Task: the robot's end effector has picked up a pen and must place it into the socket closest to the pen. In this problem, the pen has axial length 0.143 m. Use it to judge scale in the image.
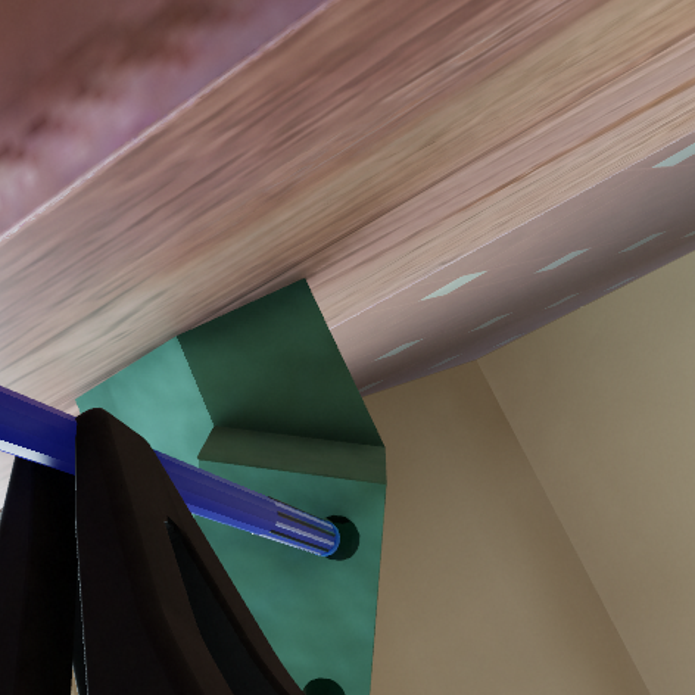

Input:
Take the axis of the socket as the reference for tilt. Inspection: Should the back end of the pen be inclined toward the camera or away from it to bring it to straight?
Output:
The back end should be inclined 25° away from the camera.
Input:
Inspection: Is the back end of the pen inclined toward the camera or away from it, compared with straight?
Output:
The back end is inclined 25° toward the camera.
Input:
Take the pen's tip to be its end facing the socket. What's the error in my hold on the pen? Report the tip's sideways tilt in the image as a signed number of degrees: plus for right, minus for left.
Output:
18°
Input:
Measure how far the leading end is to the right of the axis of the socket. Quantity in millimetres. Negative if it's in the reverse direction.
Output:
-2.1
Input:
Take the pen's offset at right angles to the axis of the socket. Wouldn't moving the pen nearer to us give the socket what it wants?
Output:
No
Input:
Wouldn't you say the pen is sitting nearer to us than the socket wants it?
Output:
Yes
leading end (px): (326, 539)
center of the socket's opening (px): (336, 537)
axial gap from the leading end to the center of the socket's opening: 3.4 mm
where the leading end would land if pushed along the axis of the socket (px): (326, 532)
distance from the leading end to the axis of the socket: 2.2 mm
